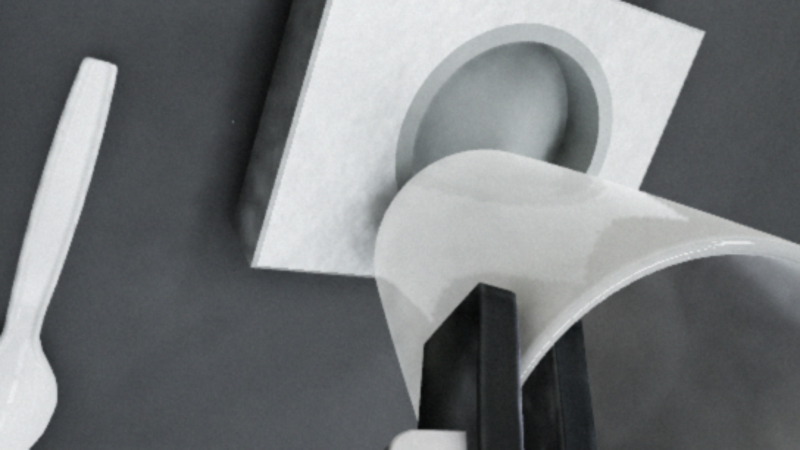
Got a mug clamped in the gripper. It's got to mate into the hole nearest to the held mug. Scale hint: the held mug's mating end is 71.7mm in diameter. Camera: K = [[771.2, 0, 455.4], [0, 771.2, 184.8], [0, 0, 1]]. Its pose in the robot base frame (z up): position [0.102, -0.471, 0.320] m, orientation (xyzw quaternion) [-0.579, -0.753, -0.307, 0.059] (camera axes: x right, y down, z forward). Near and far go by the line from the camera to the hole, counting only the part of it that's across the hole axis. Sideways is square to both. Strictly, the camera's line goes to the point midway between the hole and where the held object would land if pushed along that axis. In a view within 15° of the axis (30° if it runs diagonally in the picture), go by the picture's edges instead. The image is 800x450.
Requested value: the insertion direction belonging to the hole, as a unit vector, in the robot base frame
[0.00, 0.00, -1.00]
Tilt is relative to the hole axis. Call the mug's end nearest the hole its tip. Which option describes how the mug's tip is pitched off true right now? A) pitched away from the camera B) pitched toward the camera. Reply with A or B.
A
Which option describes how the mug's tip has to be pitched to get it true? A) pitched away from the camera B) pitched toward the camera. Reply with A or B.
B
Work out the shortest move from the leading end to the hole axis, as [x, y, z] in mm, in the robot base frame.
[-32.2, 11.1, 0.0]
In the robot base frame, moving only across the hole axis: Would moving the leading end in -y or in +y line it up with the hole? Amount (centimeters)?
1.11 cm +y
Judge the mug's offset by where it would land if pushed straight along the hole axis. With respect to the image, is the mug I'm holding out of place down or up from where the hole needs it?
down
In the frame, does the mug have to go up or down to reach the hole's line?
It has to go up in the frame.
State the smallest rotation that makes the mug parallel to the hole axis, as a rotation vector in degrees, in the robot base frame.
[-14, 8, 0]
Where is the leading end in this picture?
(477, 252)
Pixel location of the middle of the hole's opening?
(510, 147)
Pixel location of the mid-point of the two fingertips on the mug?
(498, 329)
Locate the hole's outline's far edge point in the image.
(568, 200)
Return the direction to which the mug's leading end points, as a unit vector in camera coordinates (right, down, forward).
[-0.27, -0.21, 0.94]
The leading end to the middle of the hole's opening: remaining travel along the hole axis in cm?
1.82 cm
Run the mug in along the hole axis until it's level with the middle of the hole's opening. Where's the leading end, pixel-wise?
(453, 228)
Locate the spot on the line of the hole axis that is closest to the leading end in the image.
(539, 167)
